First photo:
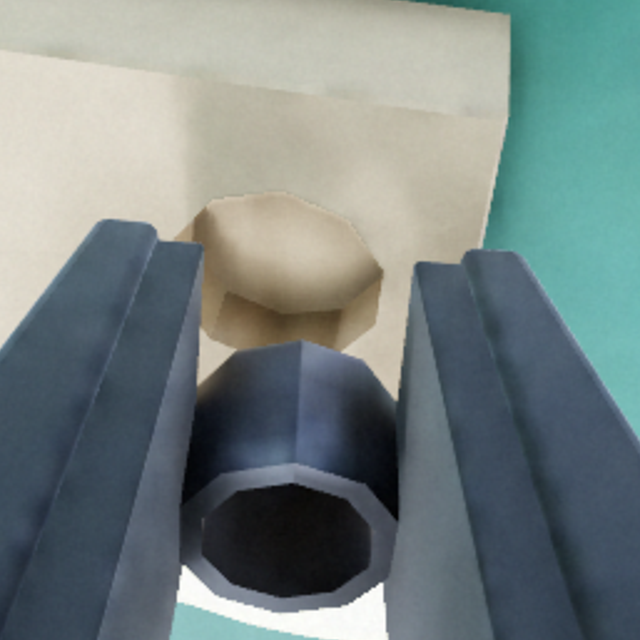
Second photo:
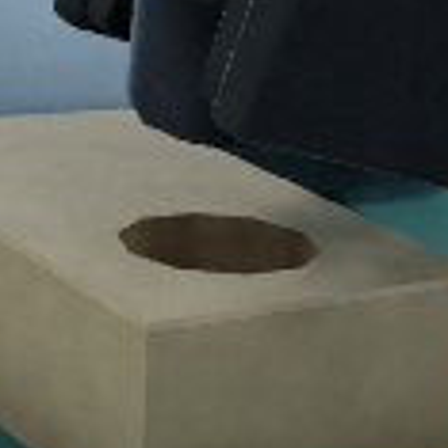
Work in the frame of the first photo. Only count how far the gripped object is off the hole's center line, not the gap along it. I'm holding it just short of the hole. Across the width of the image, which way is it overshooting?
To the right.
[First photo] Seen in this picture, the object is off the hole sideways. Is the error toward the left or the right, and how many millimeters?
Toward the right, 4 mm
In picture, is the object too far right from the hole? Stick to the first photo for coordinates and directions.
Yes
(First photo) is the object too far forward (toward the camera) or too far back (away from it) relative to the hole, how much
too far back, 2 mm
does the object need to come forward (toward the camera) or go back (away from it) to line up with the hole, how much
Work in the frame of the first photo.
forward, 2 mm
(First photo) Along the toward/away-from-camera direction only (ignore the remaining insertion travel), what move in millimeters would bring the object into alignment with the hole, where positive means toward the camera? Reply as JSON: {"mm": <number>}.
{"mm": 2}
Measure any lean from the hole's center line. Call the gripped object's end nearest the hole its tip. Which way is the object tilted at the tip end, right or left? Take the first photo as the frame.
Left
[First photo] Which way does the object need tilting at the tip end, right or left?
Right
